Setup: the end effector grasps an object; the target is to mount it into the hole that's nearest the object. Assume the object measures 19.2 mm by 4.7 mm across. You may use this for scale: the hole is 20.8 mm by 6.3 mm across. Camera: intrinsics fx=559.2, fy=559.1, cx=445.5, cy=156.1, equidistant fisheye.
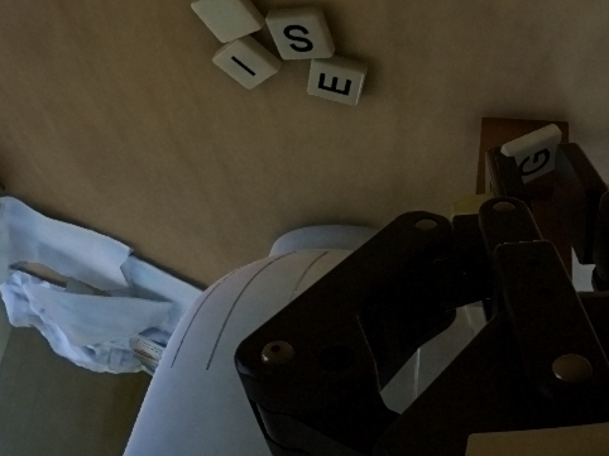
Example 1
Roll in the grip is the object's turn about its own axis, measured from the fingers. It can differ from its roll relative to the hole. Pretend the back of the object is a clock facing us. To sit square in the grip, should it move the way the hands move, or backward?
It should move the way the hands move, 23°.
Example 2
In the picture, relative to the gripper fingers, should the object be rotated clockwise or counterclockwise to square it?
It should be rotated clockwise.
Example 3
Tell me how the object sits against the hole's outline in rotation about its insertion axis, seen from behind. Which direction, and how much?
Counterclockwise, 32 degrees
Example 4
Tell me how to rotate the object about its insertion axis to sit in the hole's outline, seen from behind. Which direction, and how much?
Clockwise, 32 degrees
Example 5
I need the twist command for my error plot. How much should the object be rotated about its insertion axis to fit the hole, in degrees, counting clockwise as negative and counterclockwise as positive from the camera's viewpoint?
-32°
